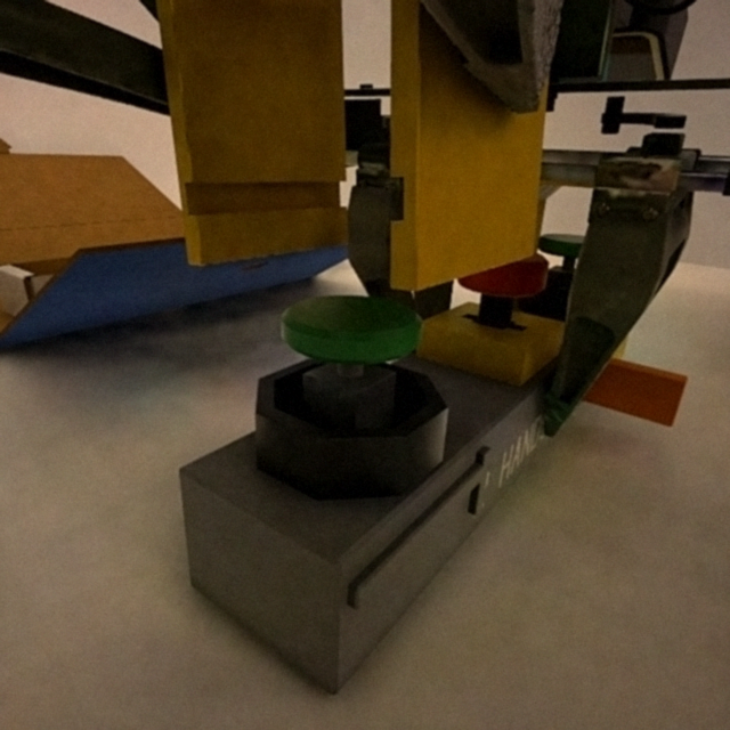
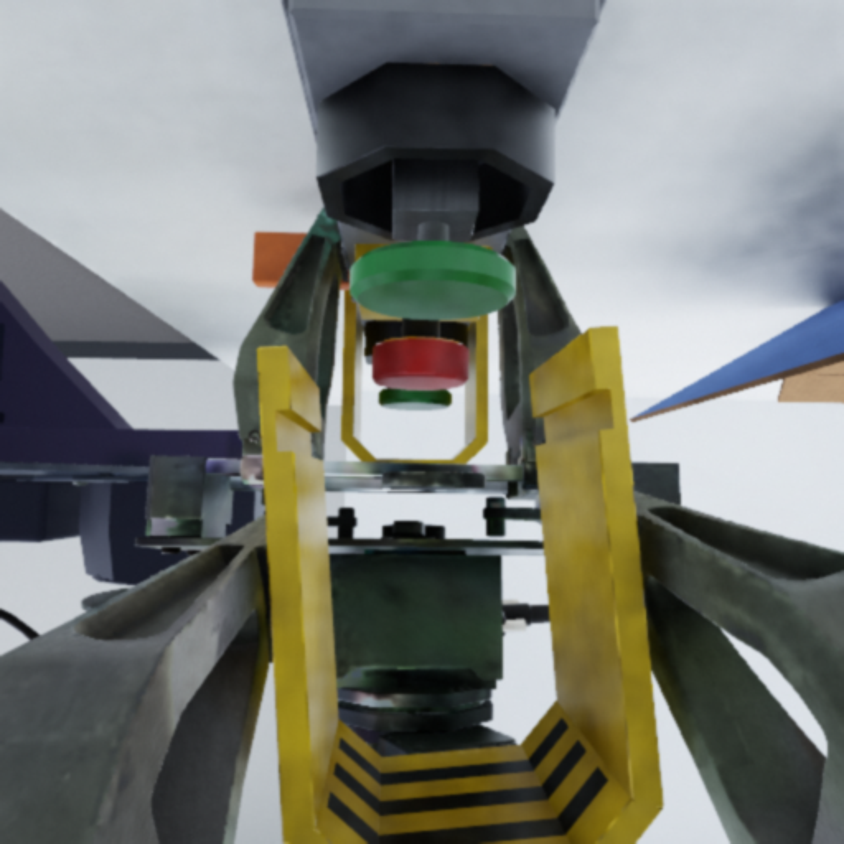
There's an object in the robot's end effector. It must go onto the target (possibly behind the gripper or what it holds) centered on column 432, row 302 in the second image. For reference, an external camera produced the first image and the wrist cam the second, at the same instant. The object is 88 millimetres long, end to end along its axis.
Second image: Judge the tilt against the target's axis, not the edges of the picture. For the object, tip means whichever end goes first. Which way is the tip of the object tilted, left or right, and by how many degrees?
Left, 5 degrees
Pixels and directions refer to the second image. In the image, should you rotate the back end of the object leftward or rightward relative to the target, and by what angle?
Leftward, 5°
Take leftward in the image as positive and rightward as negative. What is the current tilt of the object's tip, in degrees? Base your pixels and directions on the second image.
5°
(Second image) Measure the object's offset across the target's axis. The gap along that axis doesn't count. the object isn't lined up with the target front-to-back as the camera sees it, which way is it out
back, away from the camera
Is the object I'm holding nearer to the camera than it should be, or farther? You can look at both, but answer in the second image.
It's farther than it should be.
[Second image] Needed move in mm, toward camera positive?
3.2 mm
